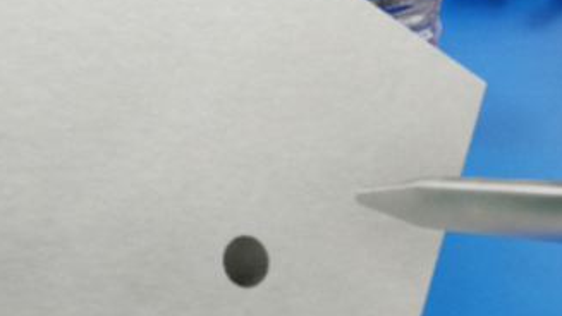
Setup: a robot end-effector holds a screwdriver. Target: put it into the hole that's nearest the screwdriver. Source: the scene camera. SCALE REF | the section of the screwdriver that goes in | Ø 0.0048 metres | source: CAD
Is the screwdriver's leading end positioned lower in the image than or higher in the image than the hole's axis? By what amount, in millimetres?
4.1 mm higher
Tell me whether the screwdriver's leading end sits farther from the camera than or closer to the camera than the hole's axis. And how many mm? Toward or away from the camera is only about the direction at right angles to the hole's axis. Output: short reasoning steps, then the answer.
Leading end at [360, 197], hole at [246, 261]
Gap along the axis ≈ 10.3 mm
Pushed straight in, it lands at [302, 211]
Its miss has a component of 64.6 px farther from the camera
Scale that way ≈ 7.72 px/mm
Offset = 64.6 / 7.72 = 8.4 mm
So: 8.4 mm farther
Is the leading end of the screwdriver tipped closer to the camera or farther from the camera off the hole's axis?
Closer
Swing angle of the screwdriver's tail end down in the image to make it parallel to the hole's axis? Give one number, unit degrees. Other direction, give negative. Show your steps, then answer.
Leading end at [360, 197]
20 mm back along its center line: [533, 209]
If it were straight, that would be at [523, 158]
The difference has a component of 52.8 px down in the image
At about 12.68 px/mm, that's 52.8 / 12.68 = 4.2 mm
Its tail end leans asin(4.2 / 20) = 12° that way, so its leading end points up in the image
So: -12
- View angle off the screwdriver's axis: 43°
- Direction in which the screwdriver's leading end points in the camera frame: [-0.51, -0.16, 0.85]
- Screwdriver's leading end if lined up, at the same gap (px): [301, 252]
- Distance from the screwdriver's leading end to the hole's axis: 9.3 mm
